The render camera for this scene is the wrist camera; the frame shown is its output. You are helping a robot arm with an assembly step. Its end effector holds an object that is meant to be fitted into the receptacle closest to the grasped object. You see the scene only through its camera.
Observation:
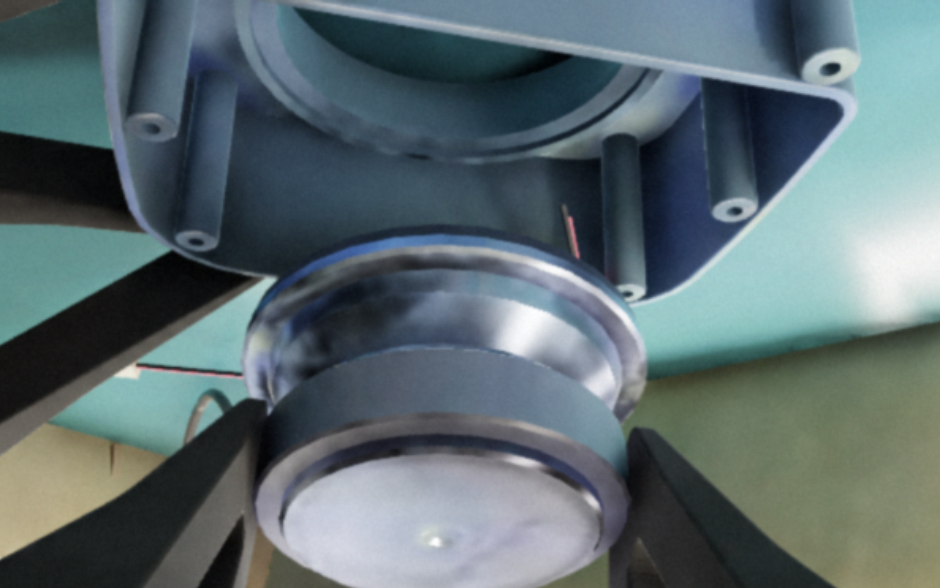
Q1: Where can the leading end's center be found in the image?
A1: (445, 362)

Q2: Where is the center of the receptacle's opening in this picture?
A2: (451, 193)

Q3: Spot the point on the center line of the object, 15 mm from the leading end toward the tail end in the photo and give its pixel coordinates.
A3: (443, 457)

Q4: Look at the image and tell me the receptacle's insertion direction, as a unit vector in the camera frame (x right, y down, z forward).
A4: [0.02, -0.93, 0.37]

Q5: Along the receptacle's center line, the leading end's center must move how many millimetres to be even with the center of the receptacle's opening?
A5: 15 mm

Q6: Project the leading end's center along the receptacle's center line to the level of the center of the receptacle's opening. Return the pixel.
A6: (447, 262)

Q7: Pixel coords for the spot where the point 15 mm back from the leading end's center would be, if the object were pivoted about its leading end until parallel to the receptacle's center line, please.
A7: (442, 469)

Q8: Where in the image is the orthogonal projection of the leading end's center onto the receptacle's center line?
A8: (448, 303)

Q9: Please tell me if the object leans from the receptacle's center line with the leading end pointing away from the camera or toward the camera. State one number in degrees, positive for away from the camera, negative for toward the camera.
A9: 14

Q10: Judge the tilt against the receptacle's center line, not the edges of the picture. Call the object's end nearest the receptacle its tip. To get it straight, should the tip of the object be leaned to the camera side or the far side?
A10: Lean it 14° to the camera side.

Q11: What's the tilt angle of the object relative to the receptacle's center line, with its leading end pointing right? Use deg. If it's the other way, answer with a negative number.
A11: 0

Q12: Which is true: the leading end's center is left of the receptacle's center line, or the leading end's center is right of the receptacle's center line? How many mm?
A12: 0 mm

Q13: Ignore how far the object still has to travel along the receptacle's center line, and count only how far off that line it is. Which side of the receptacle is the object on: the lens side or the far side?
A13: the far side

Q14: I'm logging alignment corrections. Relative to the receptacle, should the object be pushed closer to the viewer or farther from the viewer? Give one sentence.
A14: It should be pushed closer to the viewer.

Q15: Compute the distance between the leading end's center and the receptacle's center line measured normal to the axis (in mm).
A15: 18 mm

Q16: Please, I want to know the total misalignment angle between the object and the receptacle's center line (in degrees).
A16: 14°
